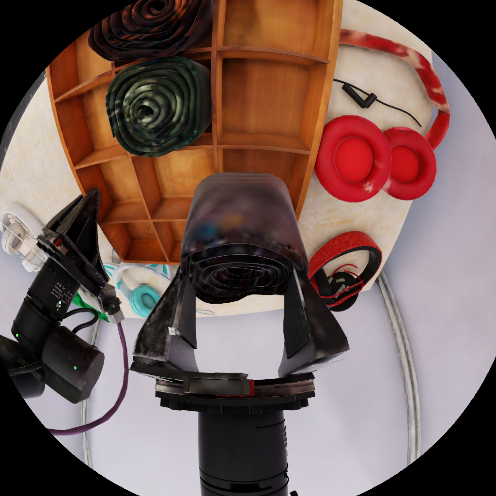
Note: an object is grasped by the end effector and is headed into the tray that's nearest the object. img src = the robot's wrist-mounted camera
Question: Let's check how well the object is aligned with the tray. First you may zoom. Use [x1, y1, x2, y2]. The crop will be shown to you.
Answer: [110, 70, 340, 300]
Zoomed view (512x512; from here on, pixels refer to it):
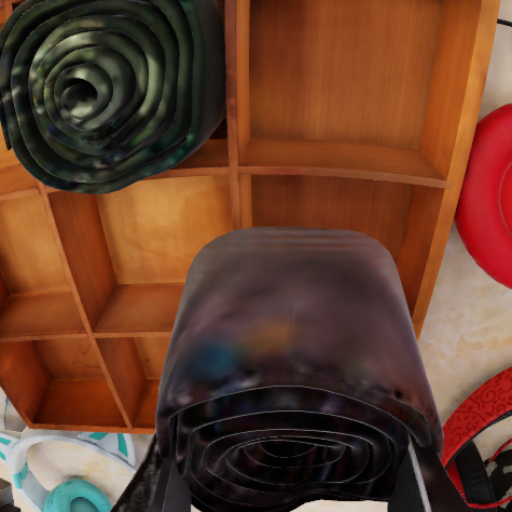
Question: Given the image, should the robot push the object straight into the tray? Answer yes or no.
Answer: No. Swing the object's back end 5° toward the camera, pivoting on its leading end. Move the object 20 mm right and 6 mm toward the camera. Then slide it straight in.
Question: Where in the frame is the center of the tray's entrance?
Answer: (336, 264)
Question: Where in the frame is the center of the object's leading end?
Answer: (291, 313)
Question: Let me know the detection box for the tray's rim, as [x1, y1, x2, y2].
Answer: [238, 174, 445, 336]
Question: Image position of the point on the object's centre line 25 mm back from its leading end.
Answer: (292, 361)
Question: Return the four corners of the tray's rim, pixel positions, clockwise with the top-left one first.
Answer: (238, 174), (445, 188), (406, 336), (246, 332)
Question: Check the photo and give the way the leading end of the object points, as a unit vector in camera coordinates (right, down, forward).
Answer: [-0.03, -0.82, 0.57]
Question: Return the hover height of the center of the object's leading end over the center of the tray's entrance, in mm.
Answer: 25 mm
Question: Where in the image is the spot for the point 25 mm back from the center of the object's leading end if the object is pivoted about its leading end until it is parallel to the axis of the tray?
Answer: (291, 357)
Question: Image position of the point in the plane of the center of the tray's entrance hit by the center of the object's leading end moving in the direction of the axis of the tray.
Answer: (291, 278)
